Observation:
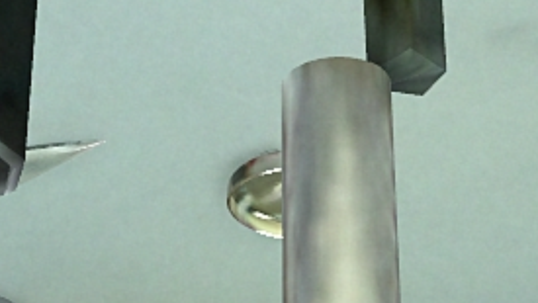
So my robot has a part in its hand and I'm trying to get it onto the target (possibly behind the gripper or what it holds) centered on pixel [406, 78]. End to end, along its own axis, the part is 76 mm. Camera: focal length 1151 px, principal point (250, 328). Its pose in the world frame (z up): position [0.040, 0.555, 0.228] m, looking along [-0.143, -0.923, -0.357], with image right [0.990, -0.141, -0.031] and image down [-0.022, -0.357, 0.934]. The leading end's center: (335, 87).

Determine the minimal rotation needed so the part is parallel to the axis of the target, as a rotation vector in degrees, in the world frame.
[-1, -1, 0]

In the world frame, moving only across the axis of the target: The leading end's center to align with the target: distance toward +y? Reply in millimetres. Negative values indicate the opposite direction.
-0.4

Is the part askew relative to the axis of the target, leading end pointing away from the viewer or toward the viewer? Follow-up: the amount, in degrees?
1° toward

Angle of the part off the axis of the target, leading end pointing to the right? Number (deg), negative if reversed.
-1

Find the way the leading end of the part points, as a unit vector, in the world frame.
[-0.02, 0.02, -1.00]

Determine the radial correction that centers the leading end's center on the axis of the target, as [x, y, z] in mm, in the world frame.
[7.9, -0.4, 0.0]

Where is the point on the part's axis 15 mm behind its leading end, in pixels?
(338, 207)

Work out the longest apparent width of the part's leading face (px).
109

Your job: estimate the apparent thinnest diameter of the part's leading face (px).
59

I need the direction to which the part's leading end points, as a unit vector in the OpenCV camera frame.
[0.00, -0.94, 0.34]

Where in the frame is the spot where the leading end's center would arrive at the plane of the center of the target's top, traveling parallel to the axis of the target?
(335, 80)
